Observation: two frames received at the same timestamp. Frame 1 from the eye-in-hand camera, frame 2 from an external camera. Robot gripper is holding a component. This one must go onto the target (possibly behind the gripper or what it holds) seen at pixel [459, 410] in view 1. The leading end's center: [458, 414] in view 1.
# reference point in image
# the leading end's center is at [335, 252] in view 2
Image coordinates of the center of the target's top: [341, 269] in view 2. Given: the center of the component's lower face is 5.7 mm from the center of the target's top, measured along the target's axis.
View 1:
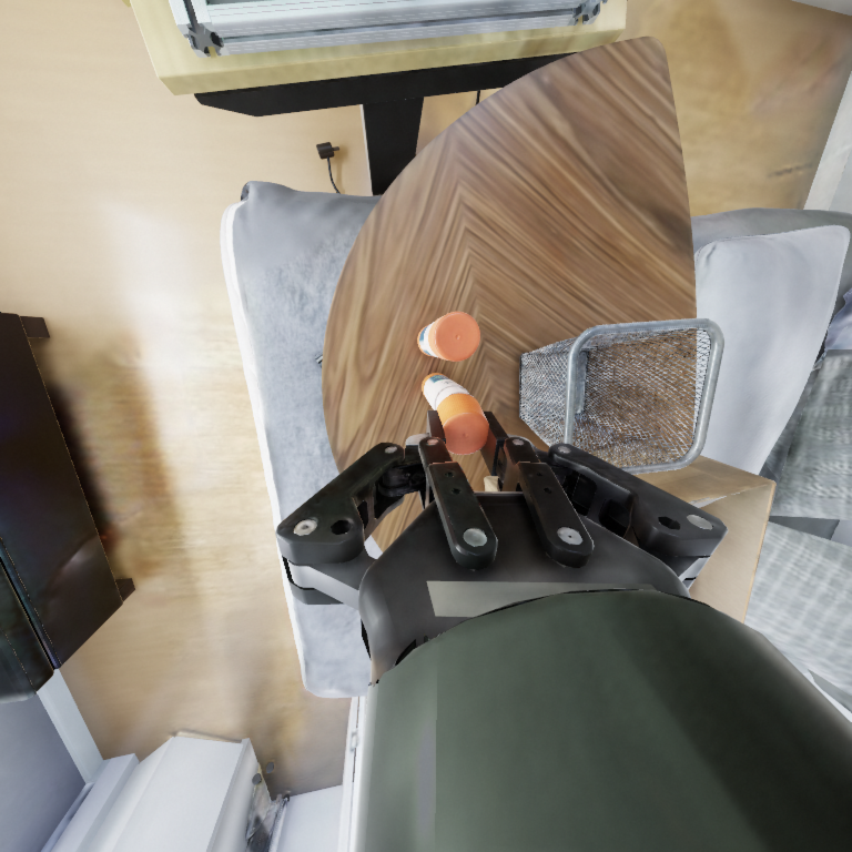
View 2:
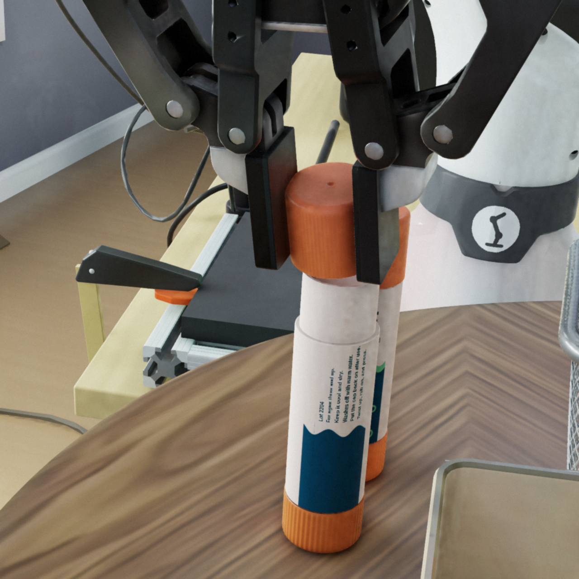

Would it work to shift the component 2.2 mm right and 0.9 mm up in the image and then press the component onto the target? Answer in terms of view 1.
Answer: No. Swing the component's rear end 3° right and 14° up in the image, pivoting on its leading end. Then make that move, and push it straight on.

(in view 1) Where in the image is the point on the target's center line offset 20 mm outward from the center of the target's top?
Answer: [467, 418]

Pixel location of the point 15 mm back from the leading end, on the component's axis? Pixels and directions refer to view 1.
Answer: [462, 426]

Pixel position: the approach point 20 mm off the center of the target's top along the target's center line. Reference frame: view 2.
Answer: [346, 209]

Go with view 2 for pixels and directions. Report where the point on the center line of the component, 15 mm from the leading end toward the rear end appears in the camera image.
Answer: [332, 211]

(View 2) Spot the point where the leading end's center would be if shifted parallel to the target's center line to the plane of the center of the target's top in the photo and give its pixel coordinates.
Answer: [334, 269]

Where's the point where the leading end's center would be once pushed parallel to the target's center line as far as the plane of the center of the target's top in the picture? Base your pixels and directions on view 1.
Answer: [456, 412]
